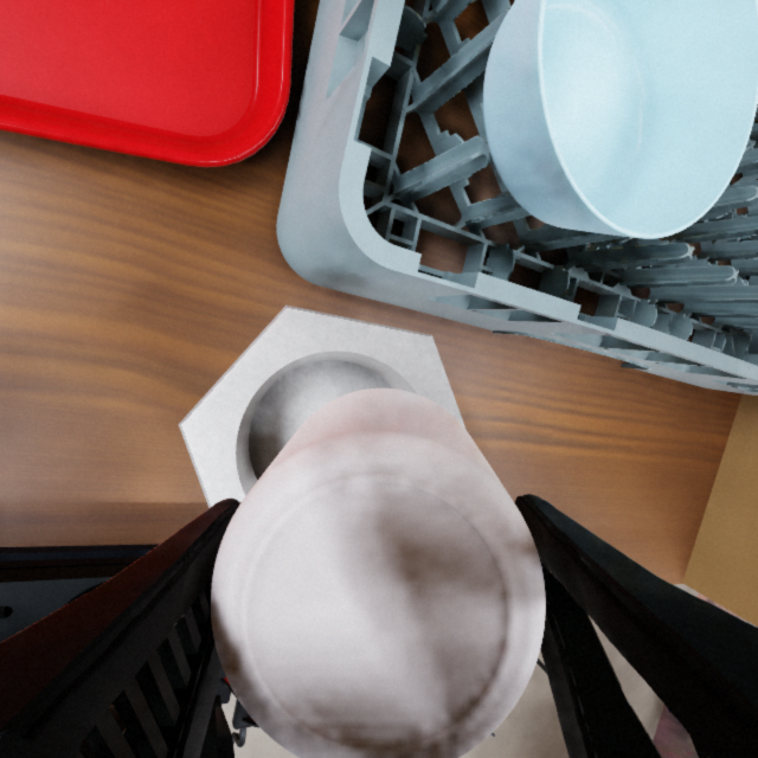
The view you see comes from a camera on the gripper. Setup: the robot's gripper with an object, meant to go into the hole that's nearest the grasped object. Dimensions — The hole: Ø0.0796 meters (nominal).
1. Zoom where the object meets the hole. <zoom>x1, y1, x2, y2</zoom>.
<zoom>160, 260, 620, 720</zoom>
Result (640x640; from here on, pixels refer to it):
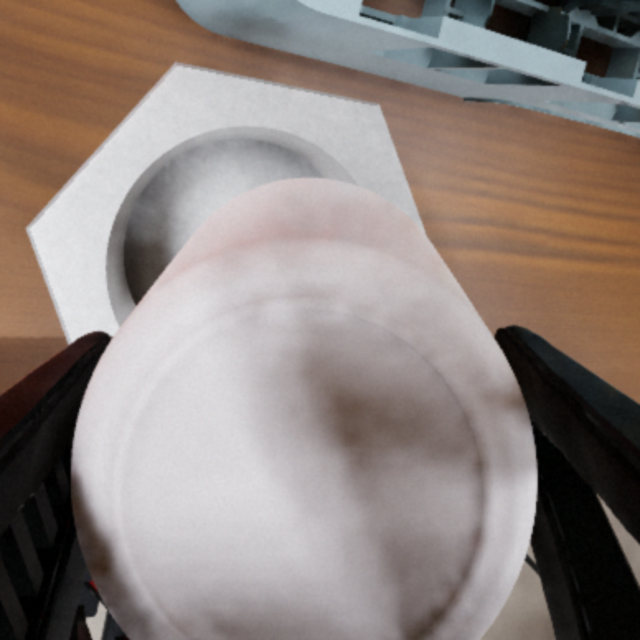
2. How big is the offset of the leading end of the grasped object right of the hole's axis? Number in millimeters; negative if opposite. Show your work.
Leading end at (308, 324), hole at (249, 262)
Gap along the axis ≈ 19.9 mm
Pushed straight in, it lands at (296, 309)
Its miss has a component of 47.9 px right
Scale that way ≈ 3.41 px/mm
Offset = 47.9 / 3.41 = 14.0 mm
So: 14.0
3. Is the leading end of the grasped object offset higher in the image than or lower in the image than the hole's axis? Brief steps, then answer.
Leading end at (308, 324), hole at (249, 262)
Gap along the axis ≈ 19.9 mm
Pushed straight in, it lands at (296, 309)
Its miss has a component of 48.2 px down in the image
Scale that way ≈ 3.46 px/mm
Offset = 48.2 / 3.46 = 13.9 mm
So: Lower
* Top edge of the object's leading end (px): (308, 177)
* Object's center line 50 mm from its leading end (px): (306, 389)
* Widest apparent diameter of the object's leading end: 297 px
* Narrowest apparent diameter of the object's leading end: 291 px
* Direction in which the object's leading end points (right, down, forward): [0.01, 0.05, 1.00]
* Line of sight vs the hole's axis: 8°
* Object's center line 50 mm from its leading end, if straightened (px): (359, 386)
